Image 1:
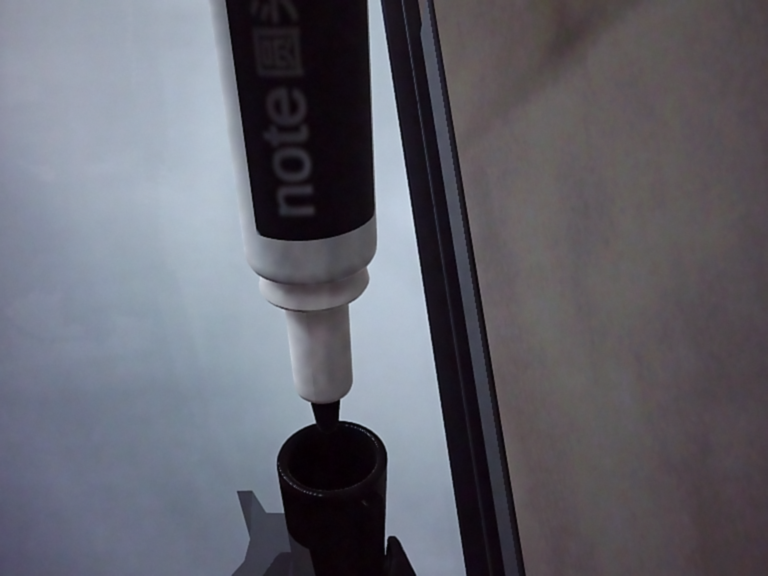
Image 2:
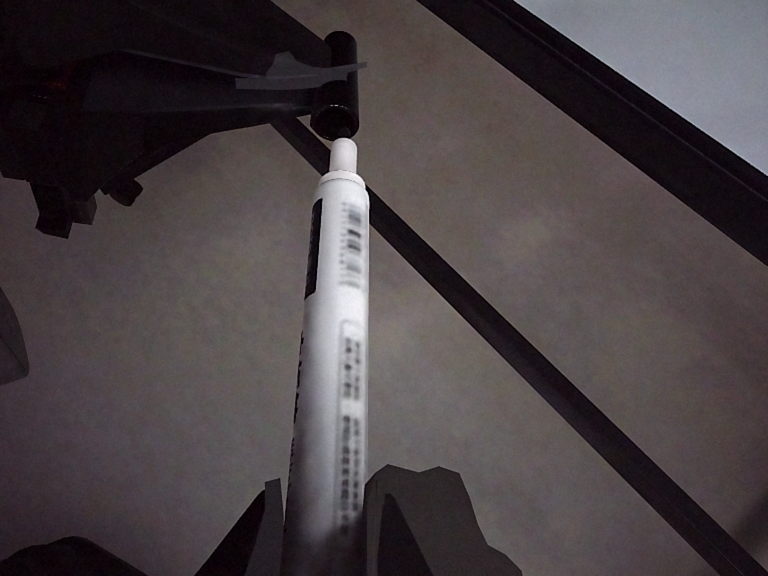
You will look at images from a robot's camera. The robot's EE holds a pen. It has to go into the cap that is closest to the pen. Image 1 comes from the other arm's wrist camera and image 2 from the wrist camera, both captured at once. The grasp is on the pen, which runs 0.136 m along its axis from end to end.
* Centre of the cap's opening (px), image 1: (332, 455)
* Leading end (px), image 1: (328, 431)
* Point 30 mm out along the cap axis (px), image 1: (320, 249)
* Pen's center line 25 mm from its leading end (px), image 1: (313, 265)
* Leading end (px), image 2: (344, 128)
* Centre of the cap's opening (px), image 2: (335, 124)
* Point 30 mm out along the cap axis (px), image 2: (330, 203)
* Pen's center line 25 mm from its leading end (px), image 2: (341, 192)
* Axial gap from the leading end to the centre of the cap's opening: 0.16 cm
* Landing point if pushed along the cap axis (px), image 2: (344, 124)
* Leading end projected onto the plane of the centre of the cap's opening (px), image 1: (328, 440)
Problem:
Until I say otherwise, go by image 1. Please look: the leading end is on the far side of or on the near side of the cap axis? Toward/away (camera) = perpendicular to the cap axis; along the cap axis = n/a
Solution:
Far side
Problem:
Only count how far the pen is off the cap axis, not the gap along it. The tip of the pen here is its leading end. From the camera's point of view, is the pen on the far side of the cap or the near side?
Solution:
The far side
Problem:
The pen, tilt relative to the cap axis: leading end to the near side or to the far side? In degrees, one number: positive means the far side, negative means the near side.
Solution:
0
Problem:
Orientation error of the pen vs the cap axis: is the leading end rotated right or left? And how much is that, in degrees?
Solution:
Right, 1°
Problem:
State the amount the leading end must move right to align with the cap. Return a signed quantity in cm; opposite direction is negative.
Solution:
0.03
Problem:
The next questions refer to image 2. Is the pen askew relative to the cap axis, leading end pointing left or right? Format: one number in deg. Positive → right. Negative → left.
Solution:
0
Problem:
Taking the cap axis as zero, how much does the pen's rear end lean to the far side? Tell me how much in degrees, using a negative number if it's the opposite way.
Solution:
-1
